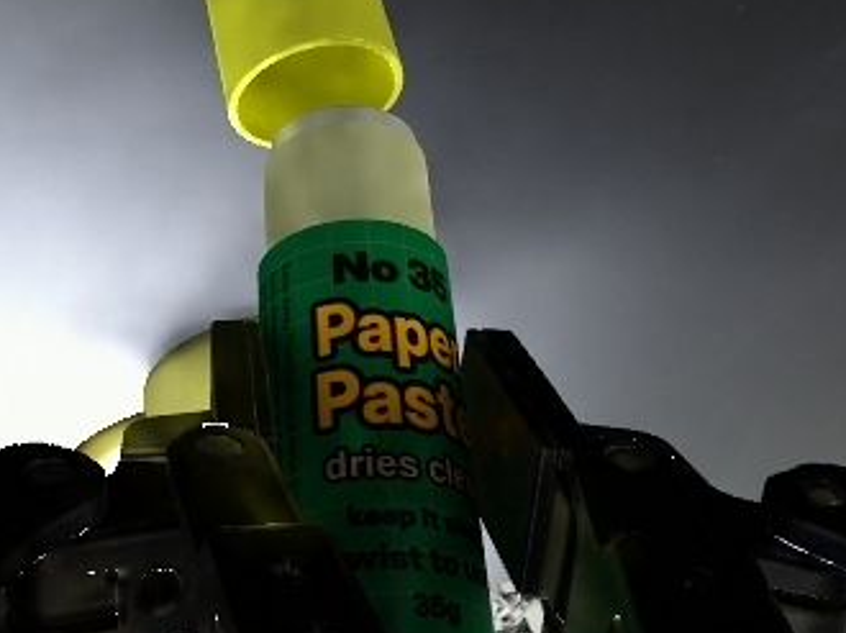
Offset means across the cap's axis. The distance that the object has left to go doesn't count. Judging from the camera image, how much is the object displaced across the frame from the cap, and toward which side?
2.1 mm toward the right
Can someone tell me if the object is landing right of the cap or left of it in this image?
It's landing right of it.
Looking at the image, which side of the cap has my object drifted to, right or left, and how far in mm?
Right, 2.1 mm
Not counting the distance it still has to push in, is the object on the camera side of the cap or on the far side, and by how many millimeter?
On the far side, 3.2 mm.
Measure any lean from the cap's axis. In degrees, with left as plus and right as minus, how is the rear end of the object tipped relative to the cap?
+8°
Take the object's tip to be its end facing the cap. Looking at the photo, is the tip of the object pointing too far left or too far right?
It's pointing too far right.
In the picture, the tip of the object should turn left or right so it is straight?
left
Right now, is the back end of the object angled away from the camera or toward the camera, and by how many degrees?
Toward the camera, 6 degrees
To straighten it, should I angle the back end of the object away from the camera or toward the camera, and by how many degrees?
Away from the camera, 6 degrees
